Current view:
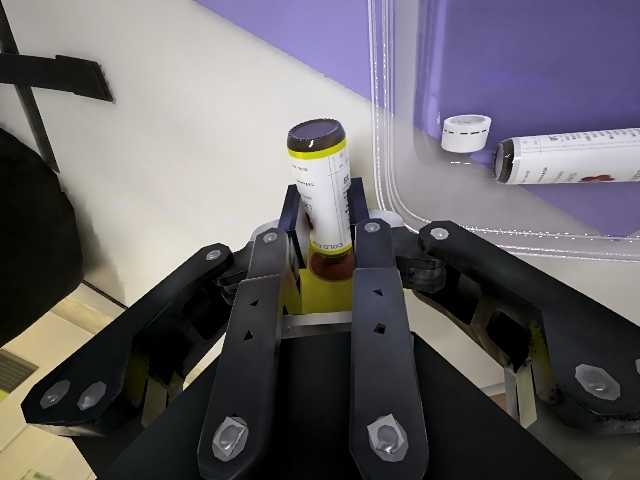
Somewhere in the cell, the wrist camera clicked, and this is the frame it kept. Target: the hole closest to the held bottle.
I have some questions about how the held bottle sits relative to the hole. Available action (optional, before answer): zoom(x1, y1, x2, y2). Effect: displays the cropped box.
zoom(190, 40, 480, 330)
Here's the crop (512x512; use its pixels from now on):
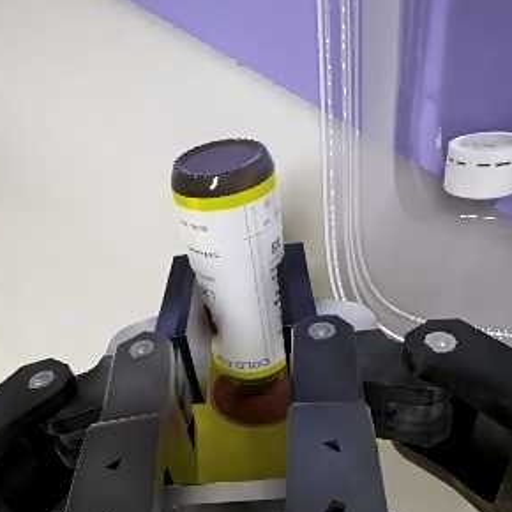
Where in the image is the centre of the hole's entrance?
x=259, y=390
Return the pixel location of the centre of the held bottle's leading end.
x=257, y=374
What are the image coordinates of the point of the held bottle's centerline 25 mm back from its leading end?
x=247, y=314
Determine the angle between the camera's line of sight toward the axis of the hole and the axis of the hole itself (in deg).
48
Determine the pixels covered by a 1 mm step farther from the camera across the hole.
2.1
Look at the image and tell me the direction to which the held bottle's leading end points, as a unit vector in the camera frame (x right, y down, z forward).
[0.16, 0.72, 0.68]
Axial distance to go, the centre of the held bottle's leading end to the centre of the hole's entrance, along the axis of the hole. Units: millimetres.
3.2 mm
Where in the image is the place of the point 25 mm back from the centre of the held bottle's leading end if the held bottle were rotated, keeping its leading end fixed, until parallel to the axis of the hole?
x=248, y=309
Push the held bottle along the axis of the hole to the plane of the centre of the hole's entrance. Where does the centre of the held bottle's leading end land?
x=258, y=381
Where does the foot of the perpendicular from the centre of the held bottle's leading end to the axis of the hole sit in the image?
x=258, y=382
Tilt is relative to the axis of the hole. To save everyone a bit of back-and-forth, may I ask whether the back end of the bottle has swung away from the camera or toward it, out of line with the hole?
Toward
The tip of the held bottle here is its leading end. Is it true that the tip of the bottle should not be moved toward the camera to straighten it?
No
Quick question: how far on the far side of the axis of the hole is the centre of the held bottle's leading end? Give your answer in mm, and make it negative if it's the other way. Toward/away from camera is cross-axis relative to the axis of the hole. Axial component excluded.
4.0
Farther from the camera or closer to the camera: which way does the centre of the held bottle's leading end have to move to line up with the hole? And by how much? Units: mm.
4.0 mm closer
